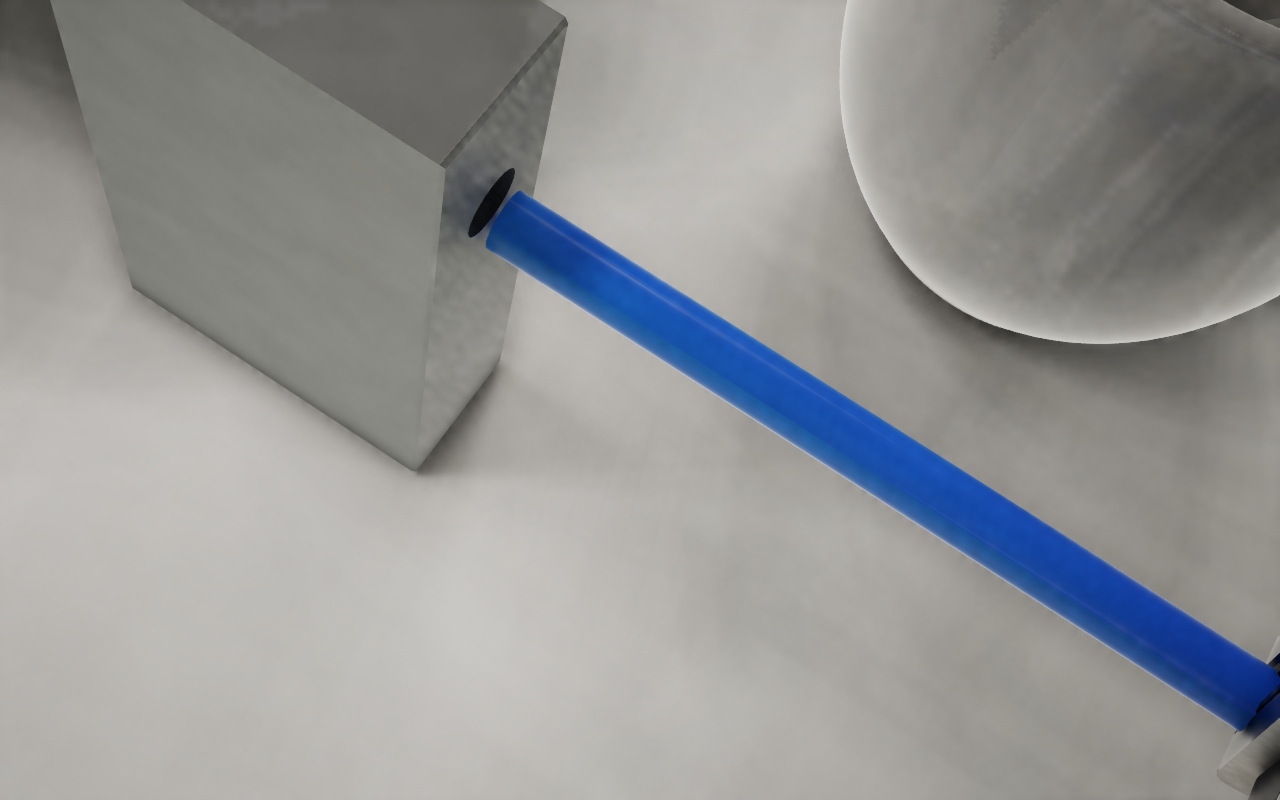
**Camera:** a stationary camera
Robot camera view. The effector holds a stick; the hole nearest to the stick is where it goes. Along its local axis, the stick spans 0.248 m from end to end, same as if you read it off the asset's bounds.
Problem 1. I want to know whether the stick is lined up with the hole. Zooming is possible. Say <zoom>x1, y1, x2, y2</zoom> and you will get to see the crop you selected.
<zoom>450, 100, 740, 390</zoom>
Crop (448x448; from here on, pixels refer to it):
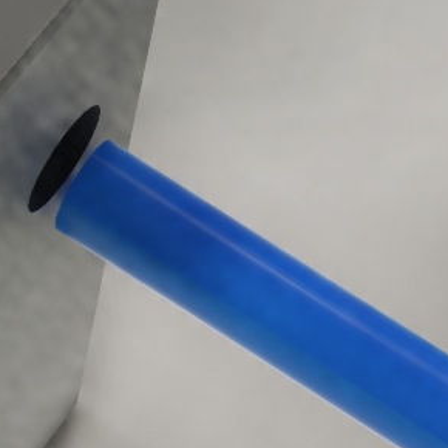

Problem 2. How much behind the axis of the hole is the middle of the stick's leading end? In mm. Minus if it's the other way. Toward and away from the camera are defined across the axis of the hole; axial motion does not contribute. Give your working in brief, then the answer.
Leading end at [81, 183], hole at [64, 158]
Gap along the axis ≈ 1.3 mm
Pushed straight in, it lands at [68, 174]
Its miss has a component of 11.5 px away from the viewer
Scale that way ≈ 3.0 px/mm
Offset = 11.5 / 3.0 = 3.8 mm
=> 3.8

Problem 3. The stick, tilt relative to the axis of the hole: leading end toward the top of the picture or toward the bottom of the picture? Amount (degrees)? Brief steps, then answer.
Leading end at [81, 183]
30 mm back along its center line: [408, 395]
If it were straight, that would be at [410, 392]
The difference has a component of 3.5 px toward the bottom of the picture
At about 13.21 px/mm, that's 3.5 / 13.21 = 0.3 mm
Its rear end leans asin(0.3 / 30) = 1° that way, so its leading end points toward the top of the picture
=> Up, 1°

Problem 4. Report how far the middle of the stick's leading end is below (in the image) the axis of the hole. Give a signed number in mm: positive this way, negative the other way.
0.9
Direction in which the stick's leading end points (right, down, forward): [-0.83, -0.55, 0.10]
